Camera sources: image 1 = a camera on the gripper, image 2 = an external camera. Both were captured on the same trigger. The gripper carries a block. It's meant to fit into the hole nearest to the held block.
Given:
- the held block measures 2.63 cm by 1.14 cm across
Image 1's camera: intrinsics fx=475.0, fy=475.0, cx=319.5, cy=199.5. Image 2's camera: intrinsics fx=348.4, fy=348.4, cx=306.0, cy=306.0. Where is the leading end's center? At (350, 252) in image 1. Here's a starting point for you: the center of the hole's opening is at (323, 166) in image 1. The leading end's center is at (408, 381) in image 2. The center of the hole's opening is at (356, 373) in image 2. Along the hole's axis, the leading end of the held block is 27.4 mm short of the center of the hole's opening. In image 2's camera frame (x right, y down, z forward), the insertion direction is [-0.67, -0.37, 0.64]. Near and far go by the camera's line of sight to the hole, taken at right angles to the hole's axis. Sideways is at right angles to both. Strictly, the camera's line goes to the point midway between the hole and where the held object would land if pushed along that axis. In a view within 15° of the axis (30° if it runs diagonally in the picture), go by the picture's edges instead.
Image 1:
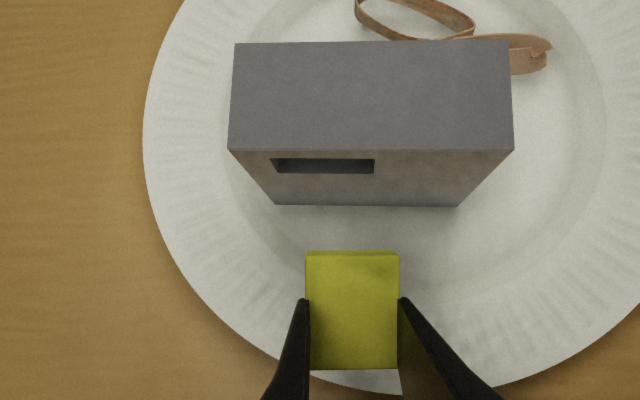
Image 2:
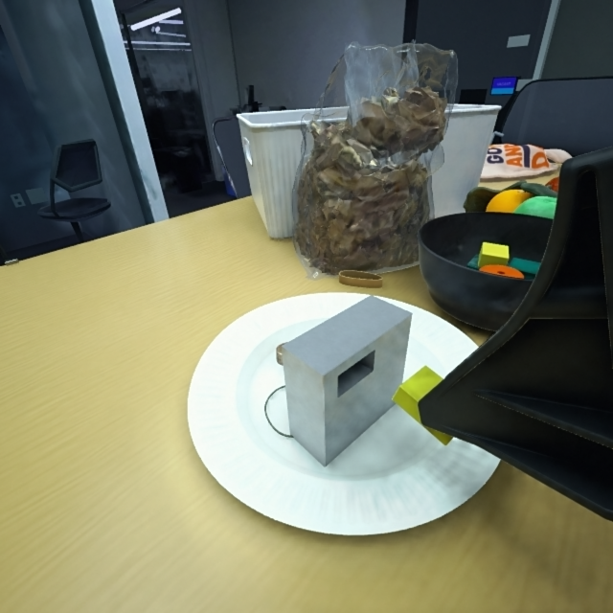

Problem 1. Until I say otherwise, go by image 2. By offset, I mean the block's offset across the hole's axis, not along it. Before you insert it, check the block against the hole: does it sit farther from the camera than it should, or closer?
Farther
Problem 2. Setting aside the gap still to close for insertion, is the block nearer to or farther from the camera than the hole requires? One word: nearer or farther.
farther
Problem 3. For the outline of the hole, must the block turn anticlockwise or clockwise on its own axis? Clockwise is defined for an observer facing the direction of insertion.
Anticlockwise
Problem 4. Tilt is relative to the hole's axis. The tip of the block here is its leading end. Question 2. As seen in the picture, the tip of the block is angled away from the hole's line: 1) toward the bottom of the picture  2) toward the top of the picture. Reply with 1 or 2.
2
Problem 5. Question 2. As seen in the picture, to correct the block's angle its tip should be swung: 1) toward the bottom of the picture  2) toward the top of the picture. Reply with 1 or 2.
1
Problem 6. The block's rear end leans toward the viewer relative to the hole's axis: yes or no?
No
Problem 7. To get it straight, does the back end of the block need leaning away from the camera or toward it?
Toward the camera
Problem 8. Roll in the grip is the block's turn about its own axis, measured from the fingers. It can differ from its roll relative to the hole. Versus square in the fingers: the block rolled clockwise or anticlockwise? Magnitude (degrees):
0 degrees
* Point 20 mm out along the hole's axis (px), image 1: (321, 229)
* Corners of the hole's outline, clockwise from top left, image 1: (268, 158), (375, 158), (373, 173), (278, 173)
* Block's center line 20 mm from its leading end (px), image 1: (350, 321)
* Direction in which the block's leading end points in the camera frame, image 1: [0.00, -1.00, -0.03]
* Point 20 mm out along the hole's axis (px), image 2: (385, 391)
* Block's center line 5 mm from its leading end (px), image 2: (416, 387)
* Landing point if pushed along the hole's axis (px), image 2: (367, 357)
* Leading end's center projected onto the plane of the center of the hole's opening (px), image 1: (352, 160)
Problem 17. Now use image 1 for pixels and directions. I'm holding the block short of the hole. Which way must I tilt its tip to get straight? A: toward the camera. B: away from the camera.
B
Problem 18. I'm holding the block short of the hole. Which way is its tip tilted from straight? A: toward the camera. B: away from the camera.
A
